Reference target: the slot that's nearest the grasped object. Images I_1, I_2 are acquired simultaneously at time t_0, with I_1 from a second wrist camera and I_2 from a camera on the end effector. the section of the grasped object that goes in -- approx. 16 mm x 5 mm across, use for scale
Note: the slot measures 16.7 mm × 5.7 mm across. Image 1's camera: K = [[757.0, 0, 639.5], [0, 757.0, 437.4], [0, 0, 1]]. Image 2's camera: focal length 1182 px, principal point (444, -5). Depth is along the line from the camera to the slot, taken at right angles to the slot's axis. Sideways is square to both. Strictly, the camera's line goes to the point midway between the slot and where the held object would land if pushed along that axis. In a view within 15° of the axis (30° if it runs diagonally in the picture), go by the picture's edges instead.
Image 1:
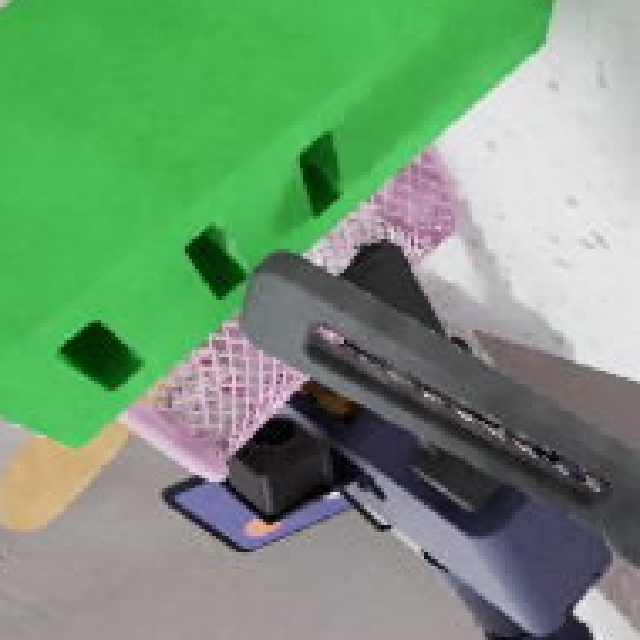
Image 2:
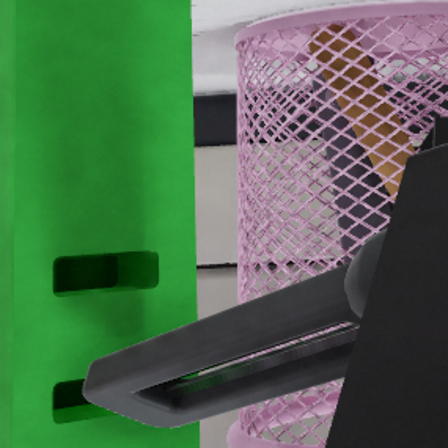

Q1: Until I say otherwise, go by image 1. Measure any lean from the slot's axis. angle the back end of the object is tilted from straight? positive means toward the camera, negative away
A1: -10°

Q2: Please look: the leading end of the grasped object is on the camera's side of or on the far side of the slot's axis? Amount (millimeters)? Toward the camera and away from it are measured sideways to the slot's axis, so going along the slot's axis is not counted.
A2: 0.1 mm to the camera's side

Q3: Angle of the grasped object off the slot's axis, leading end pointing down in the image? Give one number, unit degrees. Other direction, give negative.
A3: 12

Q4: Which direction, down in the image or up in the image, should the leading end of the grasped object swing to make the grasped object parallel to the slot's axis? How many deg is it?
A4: 12 degrees up

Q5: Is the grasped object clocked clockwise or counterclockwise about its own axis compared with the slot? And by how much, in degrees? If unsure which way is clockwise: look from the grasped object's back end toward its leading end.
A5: 26 degrees clockwise

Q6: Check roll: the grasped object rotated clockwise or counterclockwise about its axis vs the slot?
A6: clockwise
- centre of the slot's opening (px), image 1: (219, 262)
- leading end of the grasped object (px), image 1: (250, 288)
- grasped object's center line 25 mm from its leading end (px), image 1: (430, 388)
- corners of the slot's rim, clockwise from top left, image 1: (182, 248), (221, 216), (251, 274), (218, 302)
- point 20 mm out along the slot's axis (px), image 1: (344, 367)
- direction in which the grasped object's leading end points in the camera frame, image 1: [-0.83, -0.49, -0.27]
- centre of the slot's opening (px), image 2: (108, 395)
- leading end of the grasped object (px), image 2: (122, 398)
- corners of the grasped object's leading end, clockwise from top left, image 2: (85, 364), (167, 397), (158, 431), (74, 399)
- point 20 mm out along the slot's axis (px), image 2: (174, 407)
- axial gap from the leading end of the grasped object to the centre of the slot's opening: 4.9 mm
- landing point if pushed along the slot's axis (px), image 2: (107, 395)
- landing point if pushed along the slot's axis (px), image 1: (219, 262)
